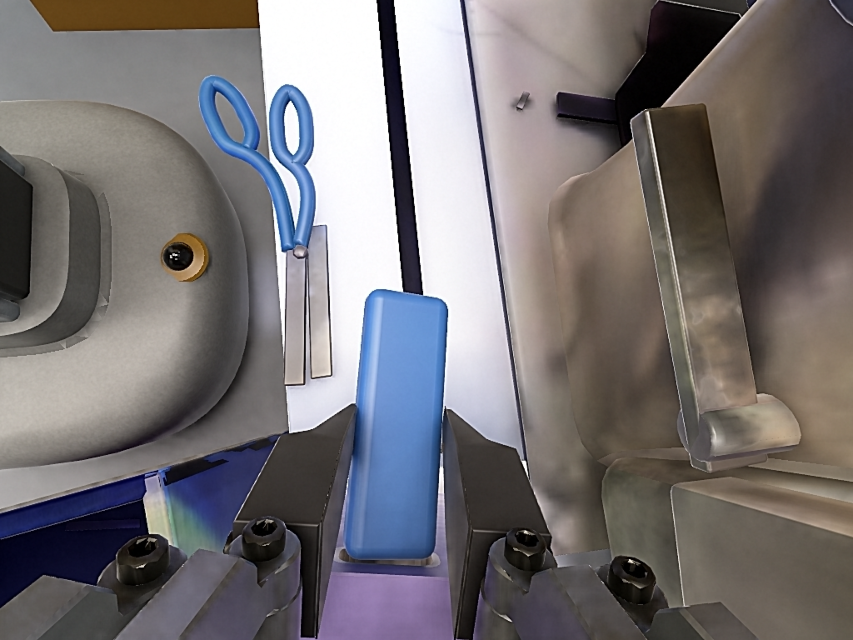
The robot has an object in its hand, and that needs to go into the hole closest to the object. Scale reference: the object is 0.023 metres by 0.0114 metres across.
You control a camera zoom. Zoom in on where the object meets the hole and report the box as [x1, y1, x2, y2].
[130, 170, 600, 640]
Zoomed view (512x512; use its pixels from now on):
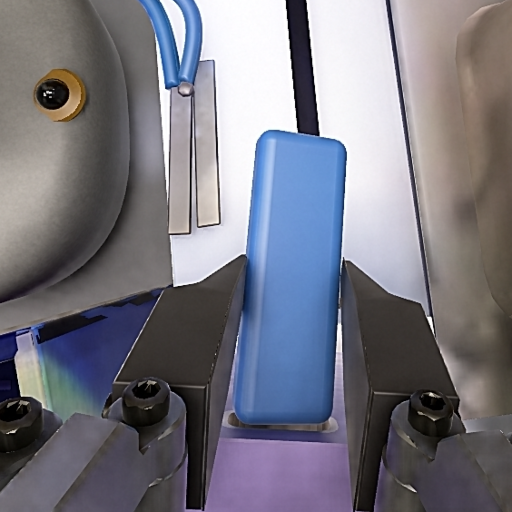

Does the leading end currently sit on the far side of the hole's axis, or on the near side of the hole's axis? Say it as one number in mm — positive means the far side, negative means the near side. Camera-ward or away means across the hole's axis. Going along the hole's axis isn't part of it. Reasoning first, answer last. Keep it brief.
Leading end at (281, 422), hole at (279, 420)
Gap along the axis ≈ 0.3 mm
Pushed straight in, it lands at (281, 423)
Its miss has a component of 2.7 px to the near side
Scale that way ≈ 1.39 px/mm
Offset = 2.7 / 1.39 = 1.9 mm
Final answer: -1.9

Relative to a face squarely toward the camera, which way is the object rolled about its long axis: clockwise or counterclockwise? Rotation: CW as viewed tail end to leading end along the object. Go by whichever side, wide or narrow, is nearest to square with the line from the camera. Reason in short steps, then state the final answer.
Across its leading end, its midline runs from (236, 423) to (325, 421)
Square to the camera, that would run from (235, 419) to (327, 424)
So it's rolled about 14° counterclockwise
Final answer: Counterclockwise

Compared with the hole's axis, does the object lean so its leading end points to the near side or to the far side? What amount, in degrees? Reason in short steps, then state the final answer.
If it were straight, the object would be seen about 73° from end-on
It's seen about 75° from end-on
Its tail end leans 75 - 73 = 2° to the far side, so its leading end points to the near side
Final answer: 2 deg to the near side

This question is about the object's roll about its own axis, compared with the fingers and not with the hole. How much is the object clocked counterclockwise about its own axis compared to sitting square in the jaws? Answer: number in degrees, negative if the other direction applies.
13

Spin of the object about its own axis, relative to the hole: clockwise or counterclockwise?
Counterclockwise

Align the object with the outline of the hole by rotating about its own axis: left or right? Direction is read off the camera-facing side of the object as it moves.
Left
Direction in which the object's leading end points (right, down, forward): [-0.07, 0.98, -0.20]
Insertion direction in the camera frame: [-0.08, 0.98, -0.18]
